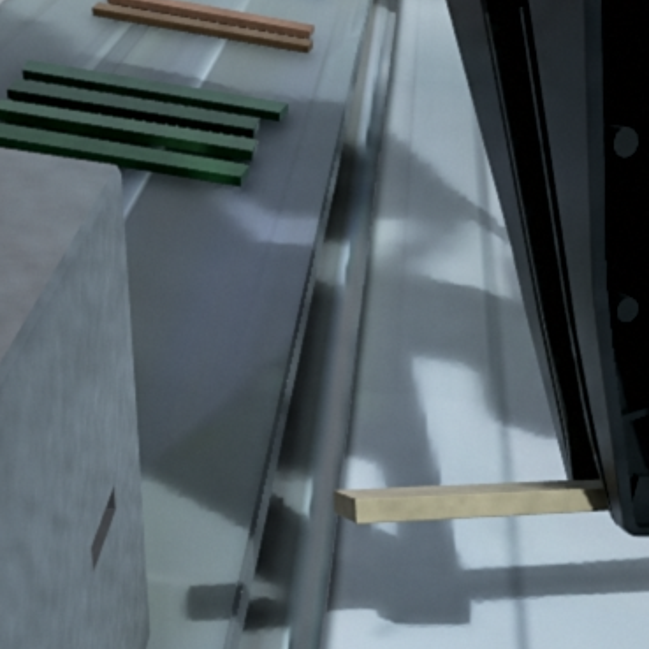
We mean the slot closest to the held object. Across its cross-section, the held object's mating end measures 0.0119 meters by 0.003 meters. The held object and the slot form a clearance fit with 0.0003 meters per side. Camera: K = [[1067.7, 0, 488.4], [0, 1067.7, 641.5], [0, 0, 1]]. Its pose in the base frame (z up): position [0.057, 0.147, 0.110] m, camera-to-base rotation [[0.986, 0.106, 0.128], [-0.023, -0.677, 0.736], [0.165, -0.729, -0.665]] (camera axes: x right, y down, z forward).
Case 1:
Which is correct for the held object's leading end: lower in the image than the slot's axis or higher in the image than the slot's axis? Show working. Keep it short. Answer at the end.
Leading end at [341, 506], slot at [104, 527]
Gap along the axis ≈ 29.0 mm
Pushed straight in, it lands at [101, 480]
Its miss has a component of 46.3 px toward the top of the picture
Scale that way ≈ 8.13 px/mm
Offset = 46.3 / 8.13 = 5.7 mm
Answer: higher
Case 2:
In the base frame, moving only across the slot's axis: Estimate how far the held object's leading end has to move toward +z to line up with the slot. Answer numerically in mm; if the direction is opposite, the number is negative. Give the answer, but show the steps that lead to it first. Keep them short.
Move toward the bottom of the picture ≈ 5.7 mm, along [0.01, -0.60, -0.80]
Move further from the camera ≈ 3.1 mm, along [-0.02, 0.80, -0.60]
z: 5.7 × -0.8 + 3.1 × -0.6 = -6.4 mm
Answer: -6.4
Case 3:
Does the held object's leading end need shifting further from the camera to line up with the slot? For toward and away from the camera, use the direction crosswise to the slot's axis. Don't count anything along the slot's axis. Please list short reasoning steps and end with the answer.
Leading end at [341, 506], slot at [104, 527]
Gap along the axis ≈ 29.0 mm
Pushed straight in, it lands at [101, 480]
Its miss has a component of 5.5 px nearer to the camera
Scale that way ≈ 1.79 px/mm
Offset = 5.5 / 1.79 = 3.1 mm
Answer: yes
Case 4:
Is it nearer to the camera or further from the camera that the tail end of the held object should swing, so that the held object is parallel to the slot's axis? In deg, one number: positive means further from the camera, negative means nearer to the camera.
-10
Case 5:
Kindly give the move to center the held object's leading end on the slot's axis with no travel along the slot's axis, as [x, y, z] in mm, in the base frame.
[0.0, -1.0, -6.4]
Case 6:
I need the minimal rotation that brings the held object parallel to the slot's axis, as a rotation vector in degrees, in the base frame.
[0, 2, -13]
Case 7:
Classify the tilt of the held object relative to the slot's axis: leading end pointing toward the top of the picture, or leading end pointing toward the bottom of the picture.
down
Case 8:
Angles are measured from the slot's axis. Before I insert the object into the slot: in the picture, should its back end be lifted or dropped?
Dropped
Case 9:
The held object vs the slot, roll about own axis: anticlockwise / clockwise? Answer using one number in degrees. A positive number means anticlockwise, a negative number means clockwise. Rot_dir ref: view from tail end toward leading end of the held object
-30
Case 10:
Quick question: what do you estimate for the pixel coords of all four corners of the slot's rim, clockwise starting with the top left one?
[113, 486], [115, 509], [93, 570], [91, 546]
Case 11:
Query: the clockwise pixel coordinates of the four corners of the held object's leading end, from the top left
[333, 490], [349, 499], [350, 524], [334, 513]
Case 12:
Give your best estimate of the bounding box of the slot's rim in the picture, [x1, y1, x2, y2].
[91, 486, 115, 570]
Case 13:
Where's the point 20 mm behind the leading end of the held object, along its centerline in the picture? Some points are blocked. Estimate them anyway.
[492, 499]
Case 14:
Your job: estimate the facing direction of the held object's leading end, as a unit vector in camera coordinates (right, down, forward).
[-0.95, 0.09, -0.29]
